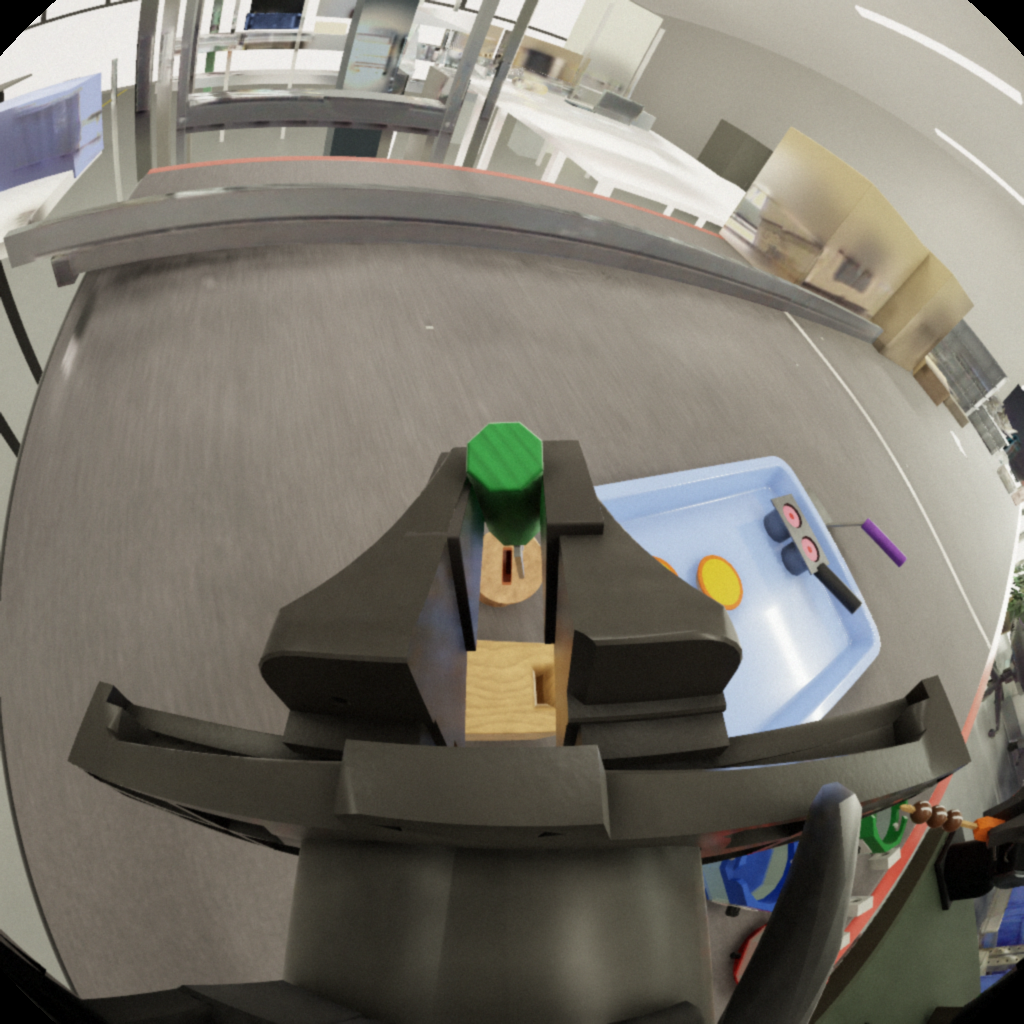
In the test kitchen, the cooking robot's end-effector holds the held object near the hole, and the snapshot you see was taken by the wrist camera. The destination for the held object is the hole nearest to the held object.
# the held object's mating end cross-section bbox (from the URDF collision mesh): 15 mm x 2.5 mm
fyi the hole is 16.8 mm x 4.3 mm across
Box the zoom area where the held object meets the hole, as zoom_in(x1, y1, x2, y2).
zoom_in(480, 500, 590, 610)
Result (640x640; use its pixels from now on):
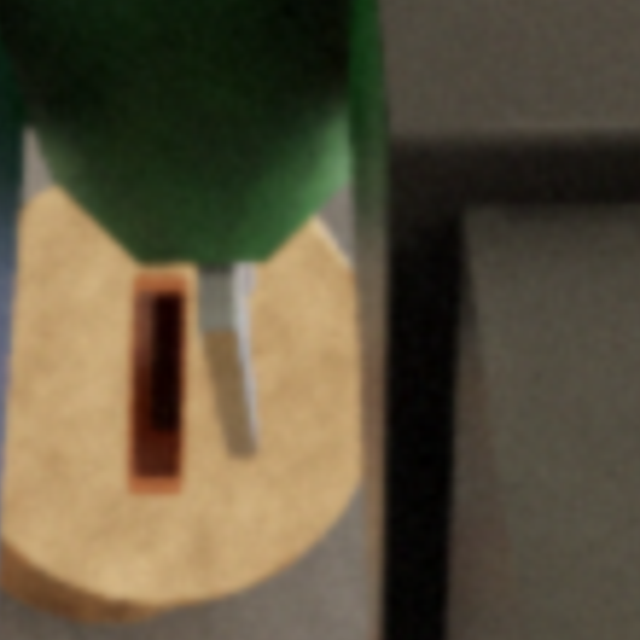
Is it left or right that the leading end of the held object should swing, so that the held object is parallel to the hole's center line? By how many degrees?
left, 1°
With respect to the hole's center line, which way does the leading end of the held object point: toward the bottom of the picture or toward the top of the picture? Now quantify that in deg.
down, 15°
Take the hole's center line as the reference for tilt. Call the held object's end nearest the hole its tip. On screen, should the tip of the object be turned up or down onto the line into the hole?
up
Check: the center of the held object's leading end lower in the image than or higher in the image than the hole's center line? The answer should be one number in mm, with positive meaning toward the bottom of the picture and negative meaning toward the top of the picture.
-4.4
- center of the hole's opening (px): (157, 385)
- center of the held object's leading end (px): (241, 364)
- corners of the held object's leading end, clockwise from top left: (223, 271), (255, 271), (258, 457), (226, 458)
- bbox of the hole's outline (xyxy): [131, 291, 184, 479]
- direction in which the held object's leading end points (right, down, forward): [0.05, 0.28, 0.96]
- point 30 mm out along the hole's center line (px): (141, 420)
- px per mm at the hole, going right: 11.2
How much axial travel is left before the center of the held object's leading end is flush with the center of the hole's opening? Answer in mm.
Can't tell exactly when looking along the axis: about 18 to 44 mm. A look from the side would settle it.
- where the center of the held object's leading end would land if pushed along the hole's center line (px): (244, 336)
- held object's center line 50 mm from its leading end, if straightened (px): (232, 434)
